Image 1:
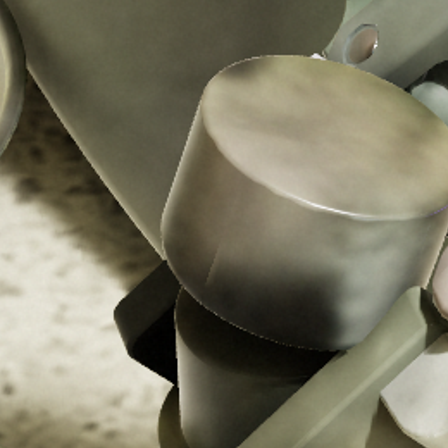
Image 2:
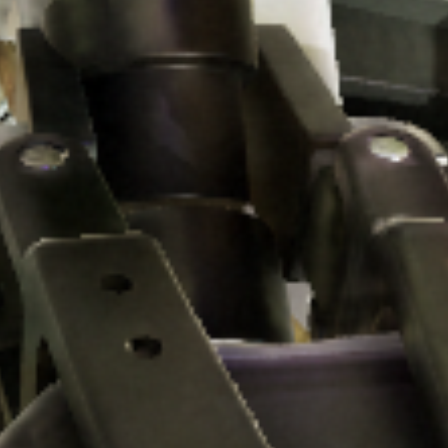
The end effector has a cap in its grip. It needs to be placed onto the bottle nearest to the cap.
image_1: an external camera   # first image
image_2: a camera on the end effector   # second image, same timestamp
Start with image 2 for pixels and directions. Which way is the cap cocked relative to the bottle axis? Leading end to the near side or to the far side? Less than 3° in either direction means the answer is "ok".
far side

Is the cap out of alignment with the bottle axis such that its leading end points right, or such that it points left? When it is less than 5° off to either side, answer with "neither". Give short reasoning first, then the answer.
Leading end at [169, 253]
10 mm back along its center line: [176, 321]
If it were straight, that would be at [173, 326]
The difference has a component of 3.4 px right
At about 7.51 px/mm, that's 3.4 / 7.51 = 0.5 mm
Its tail end leans asin(0.5 / 10) = 3° that way, so its leading end points left
So: neither
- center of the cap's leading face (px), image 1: [287, 270]
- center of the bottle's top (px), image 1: [284, 305]
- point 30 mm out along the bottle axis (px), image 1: [276, 98]
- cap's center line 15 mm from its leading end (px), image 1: [325, 162]
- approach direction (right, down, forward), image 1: [0.02, 0.74, 0.67]
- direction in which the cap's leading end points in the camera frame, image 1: [-0.29, 0.78, 0.55]
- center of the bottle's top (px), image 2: [161, 213]
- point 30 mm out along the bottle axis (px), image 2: [173, 432]
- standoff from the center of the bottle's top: 5.7 mm
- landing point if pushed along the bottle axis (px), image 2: [166, 212]
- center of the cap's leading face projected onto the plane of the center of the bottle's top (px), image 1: [288, 308]

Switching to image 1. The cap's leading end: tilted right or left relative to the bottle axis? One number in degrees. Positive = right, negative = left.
-18
